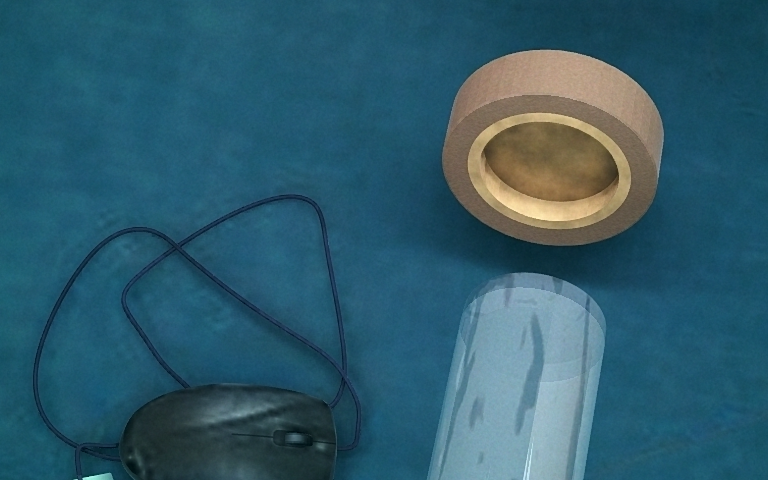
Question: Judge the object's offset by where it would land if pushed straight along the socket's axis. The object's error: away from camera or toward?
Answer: Toward the camera.

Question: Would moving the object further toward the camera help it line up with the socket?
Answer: No

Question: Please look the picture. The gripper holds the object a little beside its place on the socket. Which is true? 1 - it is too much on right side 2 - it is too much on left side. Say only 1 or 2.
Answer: 1

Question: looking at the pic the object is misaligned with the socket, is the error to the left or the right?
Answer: to the right

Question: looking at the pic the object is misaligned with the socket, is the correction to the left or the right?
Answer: to the left
